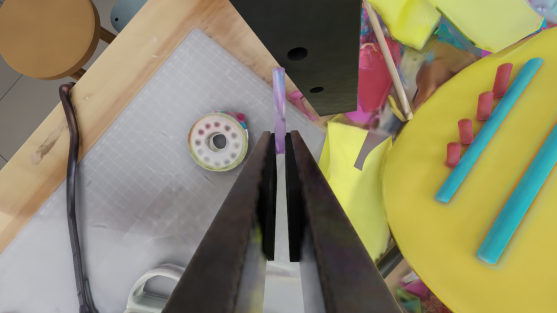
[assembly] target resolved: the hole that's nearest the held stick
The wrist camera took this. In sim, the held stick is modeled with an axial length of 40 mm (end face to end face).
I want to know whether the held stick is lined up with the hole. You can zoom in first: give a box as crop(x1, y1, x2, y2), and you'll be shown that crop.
crop(230, 30, 340, 140)
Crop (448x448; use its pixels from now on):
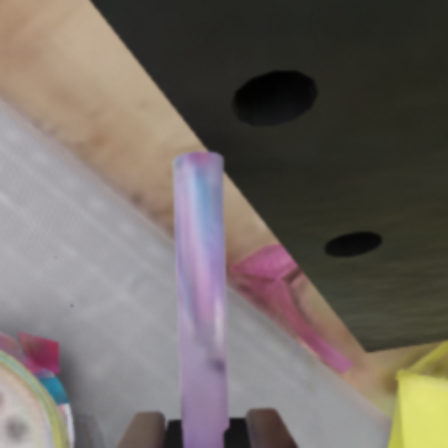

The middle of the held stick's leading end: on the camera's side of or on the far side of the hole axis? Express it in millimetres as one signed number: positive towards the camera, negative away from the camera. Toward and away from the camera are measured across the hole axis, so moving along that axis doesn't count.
-4.4

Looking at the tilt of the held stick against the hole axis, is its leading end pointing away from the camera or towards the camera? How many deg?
Towards, 11 deg

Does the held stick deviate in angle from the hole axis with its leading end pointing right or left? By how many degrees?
Right, 2 deg

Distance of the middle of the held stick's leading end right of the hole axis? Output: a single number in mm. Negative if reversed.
-8.9

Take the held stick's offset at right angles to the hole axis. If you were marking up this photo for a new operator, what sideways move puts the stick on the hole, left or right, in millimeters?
Right, 8.9 mm
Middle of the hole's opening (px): (274, 100)
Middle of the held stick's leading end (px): (197, 159)
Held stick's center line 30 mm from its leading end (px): (205, 417)
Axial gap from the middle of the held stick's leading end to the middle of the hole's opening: 3.3 mm
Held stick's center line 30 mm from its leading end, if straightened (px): (209, 412)
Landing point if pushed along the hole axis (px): (196, 131)
